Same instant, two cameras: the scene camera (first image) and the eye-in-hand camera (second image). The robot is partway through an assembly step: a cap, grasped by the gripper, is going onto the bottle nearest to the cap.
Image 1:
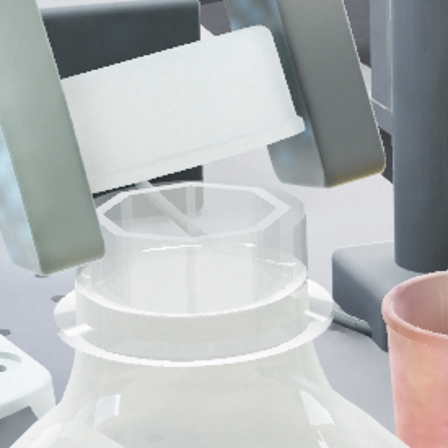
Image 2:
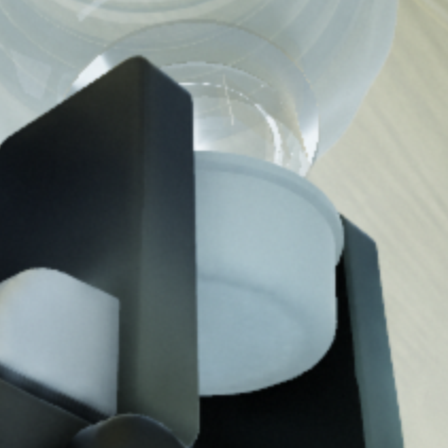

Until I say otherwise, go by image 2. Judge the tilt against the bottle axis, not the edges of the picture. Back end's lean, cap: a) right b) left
b

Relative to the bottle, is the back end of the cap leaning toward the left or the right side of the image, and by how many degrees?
Toward the left side, 8 degrees

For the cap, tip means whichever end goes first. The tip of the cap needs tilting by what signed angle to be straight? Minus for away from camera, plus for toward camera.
-17°

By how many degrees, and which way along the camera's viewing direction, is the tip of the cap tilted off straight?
17° toward the camera

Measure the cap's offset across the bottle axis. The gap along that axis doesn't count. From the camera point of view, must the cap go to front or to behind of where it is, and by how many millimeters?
To front, 1 mm

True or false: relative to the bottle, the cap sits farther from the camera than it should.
True
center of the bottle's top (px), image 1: [189, 210]
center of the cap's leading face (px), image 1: [180, 163]
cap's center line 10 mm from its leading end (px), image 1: [155, 74]
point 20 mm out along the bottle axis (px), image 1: [182, 31]
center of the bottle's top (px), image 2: [194, 200]
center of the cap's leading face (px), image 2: [199, 236]
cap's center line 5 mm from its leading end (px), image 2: [198, 277]
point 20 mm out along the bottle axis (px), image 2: [212, 326]
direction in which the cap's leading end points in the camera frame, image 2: [0.08, -0.82, 0.56]
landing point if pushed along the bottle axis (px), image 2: [195, 206]
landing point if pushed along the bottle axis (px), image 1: [182, 210]
